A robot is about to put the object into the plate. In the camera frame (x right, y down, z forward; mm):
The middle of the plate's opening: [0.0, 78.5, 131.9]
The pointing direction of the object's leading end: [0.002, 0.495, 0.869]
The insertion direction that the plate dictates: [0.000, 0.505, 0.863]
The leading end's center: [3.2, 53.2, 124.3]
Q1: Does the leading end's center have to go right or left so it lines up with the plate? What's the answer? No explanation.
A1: left
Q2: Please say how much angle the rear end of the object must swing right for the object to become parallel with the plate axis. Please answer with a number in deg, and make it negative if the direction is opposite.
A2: 0
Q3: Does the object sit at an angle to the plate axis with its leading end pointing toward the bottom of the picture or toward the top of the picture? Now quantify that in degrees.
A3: 1 degree up
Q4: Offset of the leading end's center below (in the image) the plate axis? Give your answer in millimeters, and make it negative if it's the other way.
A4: -18.1
